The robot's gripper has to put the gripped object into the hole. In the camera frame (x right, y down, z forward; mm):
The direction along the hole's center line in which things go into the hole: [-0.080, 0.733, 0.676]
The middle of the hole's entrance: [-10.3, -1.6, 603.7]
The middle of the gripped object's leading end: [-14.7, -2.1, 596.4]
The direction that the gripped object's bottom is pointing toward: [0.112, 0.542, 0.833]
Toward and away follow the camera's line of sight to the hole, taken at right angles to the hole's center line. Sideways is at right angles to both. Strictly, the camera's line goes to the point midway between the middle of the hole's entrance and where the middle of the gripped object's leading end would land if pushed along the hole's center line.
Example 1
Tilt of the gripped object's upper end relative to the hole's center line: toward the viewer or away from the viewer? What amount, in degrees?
15° toward
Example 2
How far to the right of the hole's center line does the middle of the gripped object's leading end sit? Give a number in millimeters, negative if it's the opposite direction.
-4.5
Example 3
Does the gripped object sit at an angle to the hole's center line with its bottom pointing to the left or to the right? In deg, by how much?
10° right
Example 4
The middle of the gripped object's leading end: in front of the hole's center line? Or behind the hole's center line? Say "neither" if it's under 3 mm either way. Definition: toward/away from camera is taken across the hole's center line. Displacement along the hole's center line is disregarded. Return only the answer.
In front
